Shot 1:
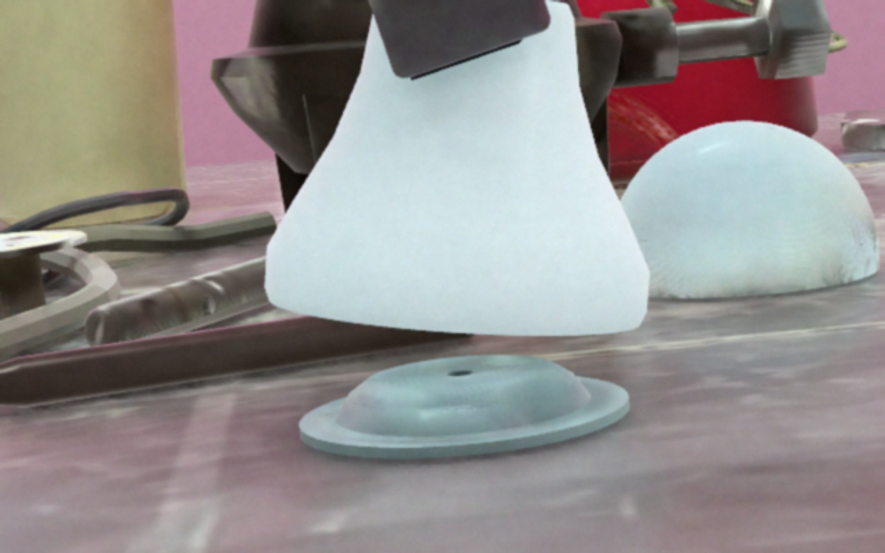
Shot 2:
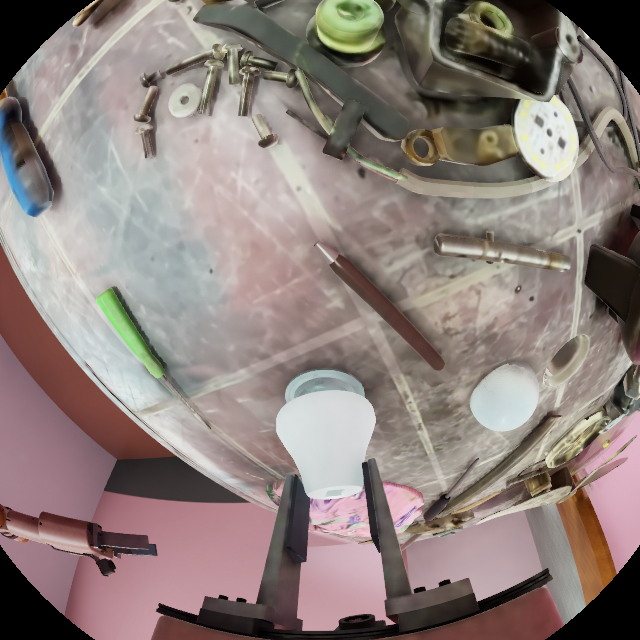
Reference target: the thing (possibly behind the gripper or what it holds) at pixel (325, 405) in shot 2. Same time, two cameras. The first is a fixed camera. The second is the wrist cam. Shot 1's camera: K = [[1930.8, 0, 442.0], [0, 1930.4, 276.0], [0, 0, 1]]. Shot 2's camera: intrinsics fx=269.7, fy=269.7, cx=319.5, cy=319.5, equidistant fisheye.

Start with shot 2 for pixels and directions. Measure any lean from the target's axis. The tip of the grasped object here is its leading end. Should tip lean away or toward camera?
away
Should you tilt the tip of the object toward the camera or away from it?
away
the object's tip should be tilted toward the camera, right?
no
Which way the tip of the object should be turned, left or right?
It should be turned to the right.
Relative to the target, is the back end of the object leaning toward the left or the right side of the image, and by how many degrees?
Toward the right side, 5.8 degrees
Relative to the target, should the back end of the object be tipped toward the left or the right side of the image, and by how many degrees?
Toward the left side, 5.8 degrees
